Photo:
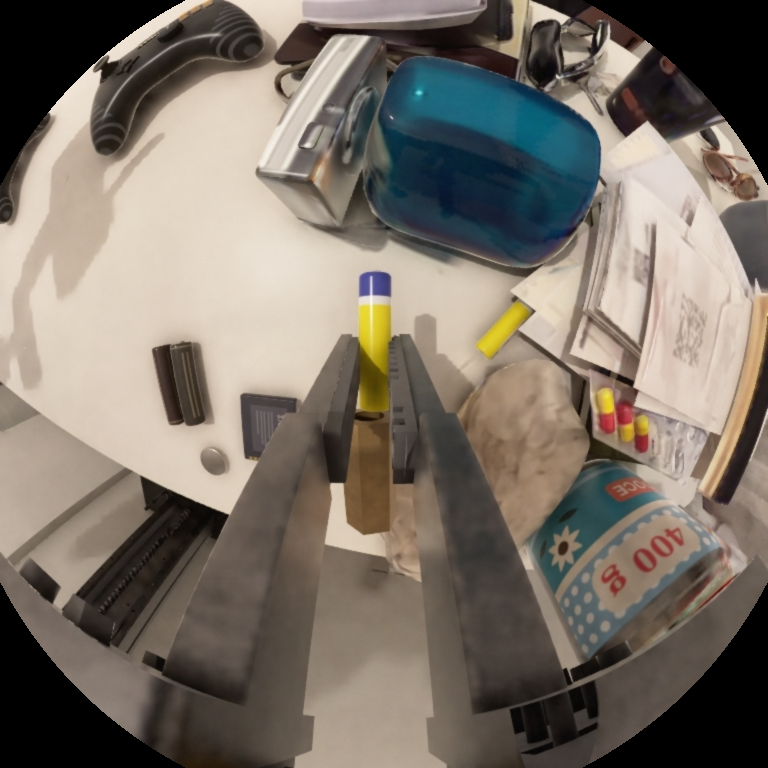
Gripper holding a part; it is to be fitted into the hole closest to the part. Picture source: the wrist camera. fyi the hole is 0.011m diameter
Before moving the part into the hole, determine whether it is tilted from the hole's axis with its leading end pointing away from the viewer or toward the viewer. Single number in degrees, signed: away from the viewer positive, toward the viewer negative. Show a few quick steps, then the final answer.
If it were straight, the part would be seen about 72° from end-on
It's seen about 77° from end-on
Its rear end leans 77 - 72 = 5° away from the viewer, so its leading end points toward the viewer
Answer: -5
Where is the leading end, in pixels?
[375, 409]
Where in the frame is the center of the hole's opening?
[368, 415]
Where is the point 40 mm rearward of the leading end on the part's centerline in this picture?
[375, 283]
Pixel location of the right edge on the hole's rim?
[384, 415]
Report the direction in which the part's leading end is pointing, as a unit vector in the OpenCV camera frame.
[0.00, 0.99, 0.15]
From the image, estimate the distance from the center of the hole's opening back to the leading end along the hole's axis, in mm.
3.4 mm
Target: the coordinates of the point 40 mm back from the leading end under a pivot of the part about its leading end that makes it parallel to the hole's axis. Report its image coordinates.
[373, 282]
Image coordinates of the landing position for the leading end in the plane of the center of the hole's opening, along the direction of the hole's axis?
[375, 419]
